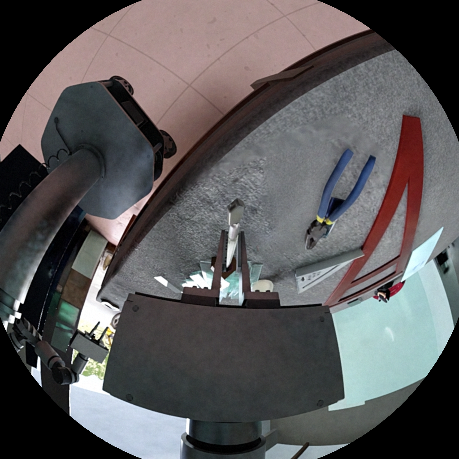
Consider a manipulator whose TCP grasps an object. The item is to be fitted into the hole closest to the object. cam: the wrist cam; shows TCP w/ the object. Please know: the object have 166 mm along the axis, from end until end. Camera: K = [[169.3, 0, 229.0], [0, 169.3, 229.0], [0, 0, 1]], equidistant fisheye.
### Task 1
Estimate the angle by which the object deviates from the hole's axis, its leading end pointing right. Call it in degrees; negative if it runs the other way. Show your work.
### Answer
Leading end at (226, 265)
50 mm back along its center line: (228, 255)
If it were straight, that would be at (231, 261)
The difference has a component of 3.0 px left
At about 0.75 px/mm, that's 3.0 / 0.75 = 4.0 mm
Its tail end leans asin(4.0 / 50) = 5° that way, so its leading end points right
=> 5

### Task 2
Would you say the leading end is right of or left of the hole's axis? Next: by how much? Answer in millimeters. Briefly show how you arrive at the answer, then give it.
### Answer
Leading end at (226, 265), hole at (227, 266)
Gap along the axis ≈ 1.4 mm
Pushed straight in, it lands at (226, 265)
Its miss has a component of 0.9 px left
Scale that way ≈ 0.62 px/mm
Offset = 0.9 / 0.62 = 1.5 mm
=> left, 1.5 mm

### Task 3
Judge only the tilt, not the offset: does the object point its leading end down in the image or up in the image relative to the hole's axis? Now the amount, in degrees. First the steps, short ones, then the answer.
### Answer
Leading end at (226, 265)
50 mm back along its center line: (228, 255)
If it were straight, that would be at (231, 261)
The difference has a component of 6.0 px up in the image
At about 0.75 px/mm, that's 6.0 / 0.75 = 8.0 mm
Its tail end leans asin(8.0 / 50) = 9° that way, so its leading end points down in the image
=> down, 9 deg

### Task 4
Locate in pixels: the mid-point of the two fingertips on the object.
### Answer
(232, 235)

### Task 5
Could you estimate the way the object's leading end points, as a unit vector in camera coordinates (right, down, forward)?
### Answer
[-0.07, 0.46, 0.88]
